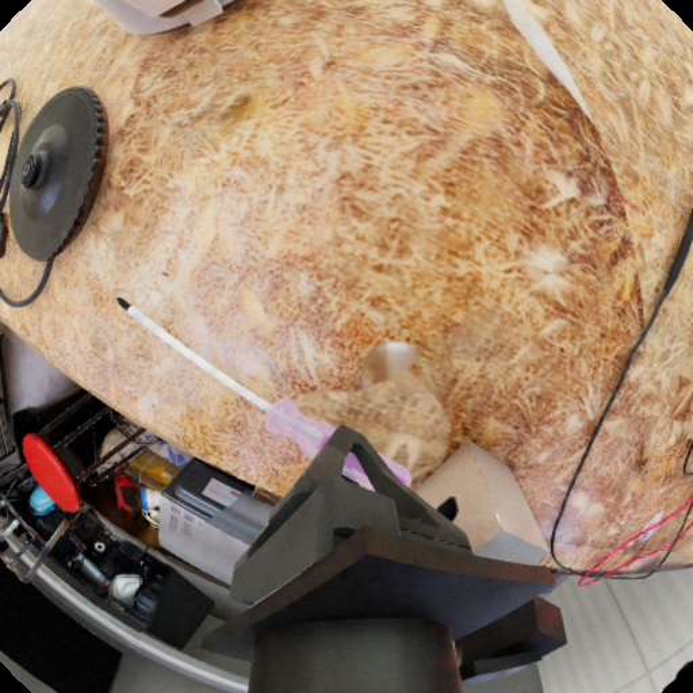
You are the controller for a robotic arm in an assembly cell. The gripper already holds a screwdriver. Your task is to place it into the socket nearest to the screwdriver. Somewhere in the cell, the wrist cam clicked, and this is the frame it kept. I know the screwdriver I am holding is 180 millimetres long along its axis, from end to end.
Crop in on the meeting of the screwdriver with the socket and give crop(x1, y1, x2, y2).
crop(340, 390, 520, 570)
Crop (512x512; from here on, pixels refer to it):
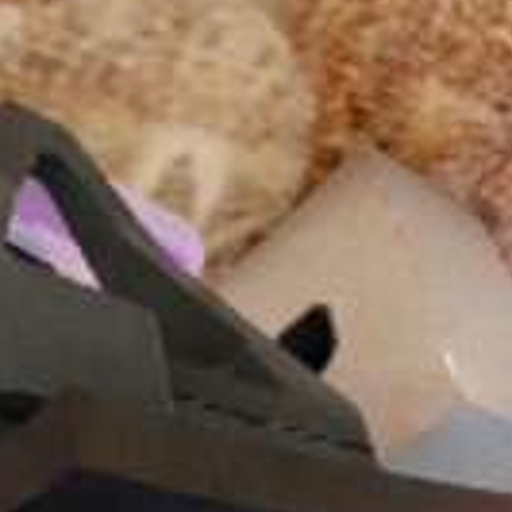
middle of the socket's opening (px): (301, 351)
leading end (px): (183, 276)
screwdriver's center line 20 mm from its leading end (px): (96, 230)
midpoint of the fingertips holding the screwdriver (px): (9, 154)
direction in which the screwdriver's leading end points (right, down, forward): [0.83, 0.55, 0.11]
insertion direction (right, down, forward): [0.82, 0.57, 0.08]
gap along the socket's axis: 36 mm
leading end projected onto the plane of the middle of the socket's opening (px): (320, 350)
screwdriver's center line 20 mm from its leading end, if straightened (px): (97, 226)
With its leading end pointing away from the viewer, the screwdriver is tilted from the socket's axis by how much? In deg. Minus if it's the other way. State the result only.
+1
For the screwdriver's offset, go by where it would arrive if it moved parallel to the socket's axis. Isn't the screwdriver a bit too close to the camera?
Yes
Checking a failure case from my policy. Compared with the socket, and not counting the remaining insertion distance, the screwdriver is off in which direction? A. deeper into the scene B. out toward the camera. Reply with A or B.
B
